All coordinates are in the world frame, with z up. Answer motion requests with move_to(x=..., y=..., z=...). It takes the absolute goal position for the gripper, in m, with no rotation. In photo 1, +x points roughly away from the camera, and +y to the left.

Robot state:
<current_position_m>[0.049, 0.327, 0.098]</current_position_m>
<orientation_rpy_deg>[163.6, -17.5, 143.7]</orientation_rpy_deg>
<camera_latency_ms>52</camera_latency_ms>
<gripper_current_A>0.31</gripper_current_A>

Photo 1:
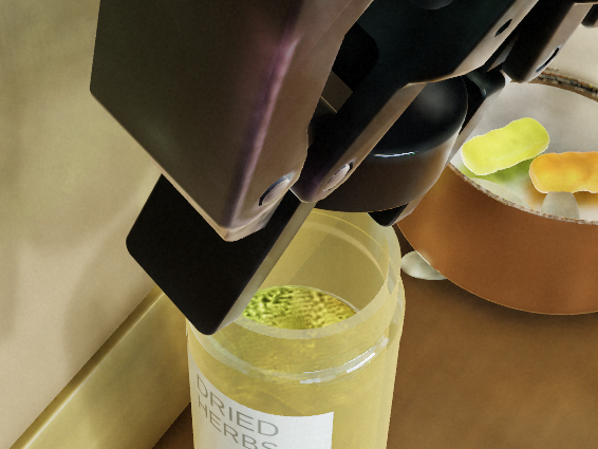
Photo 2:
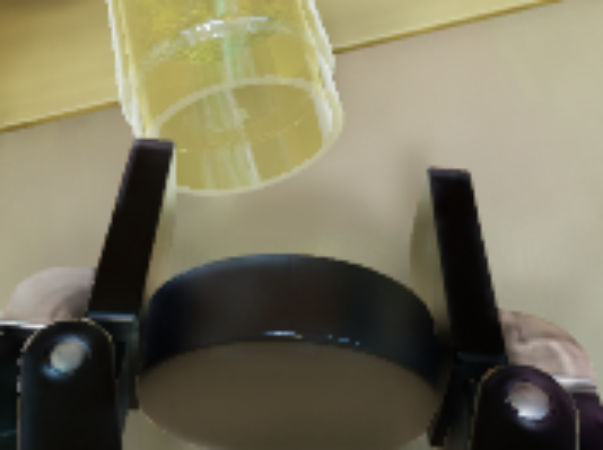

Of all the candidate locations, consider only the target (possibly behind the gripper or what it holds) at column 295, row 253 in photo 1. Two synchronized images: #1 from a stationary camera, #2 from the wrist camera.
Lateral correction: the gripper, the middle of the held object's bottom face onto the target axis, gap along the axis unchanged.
move_to(x=0.050, y=0.330, z=0.098)
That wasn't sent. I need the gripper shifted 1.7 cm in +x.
move_to(x=0.066, y=0.327, z=0.098)
